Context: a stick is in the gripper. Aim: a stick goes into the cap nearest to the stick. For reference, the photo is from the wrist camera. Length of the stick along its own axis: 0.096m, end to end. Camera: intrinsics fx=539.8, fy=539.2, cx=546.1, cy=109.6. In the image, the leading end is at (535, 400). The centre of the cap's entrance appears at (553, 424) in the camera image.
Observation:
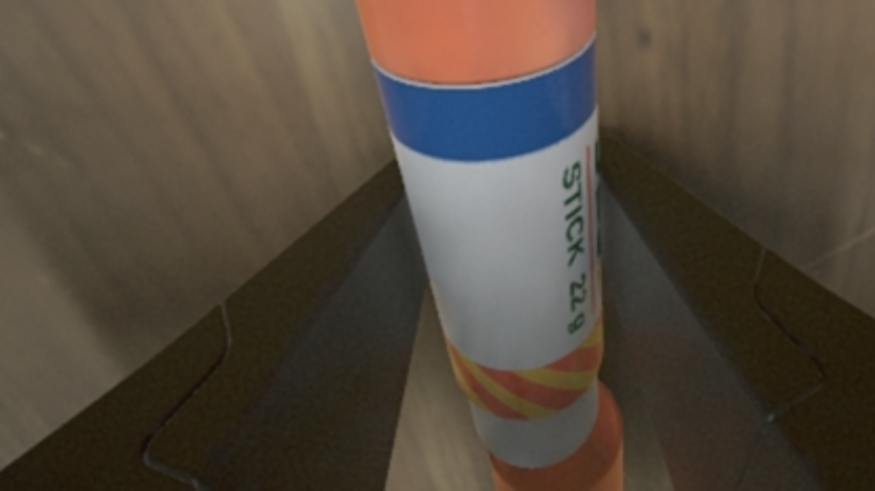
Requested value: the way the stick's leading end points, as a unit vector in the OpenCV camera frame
[0.07, 0.85, 0.53]
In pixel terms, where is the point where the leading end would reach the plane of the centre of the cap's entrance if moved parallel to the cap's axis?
(537, 419)
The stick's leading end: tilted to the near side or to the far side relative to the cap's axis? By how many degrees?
4.7° to the far side
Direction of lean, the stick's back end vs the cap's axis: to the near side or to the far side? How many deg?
4.7° to the near side
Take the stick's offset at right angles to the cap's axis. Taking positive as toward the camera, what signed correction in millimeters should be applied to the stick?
+2 mm
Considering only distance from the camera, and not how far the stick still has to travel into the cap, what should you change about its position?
Move it closer to the camera
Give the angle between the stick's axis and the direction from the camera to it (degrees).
30.3
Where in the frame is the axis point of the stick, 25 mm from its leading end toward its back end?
(523, 318)
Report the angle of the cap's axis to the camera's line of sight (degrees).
32.8
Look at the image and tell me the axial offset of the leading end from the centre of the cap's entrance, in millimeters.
6
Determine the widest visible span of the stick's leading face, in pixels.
128
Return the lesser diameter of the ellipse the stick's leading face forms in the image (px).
121
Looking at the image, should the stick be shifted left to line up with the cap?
No
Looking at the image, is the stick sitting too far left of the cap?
Yes
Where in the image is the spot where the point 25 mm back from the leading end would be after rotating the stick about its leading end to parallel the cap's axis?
(523, 308)
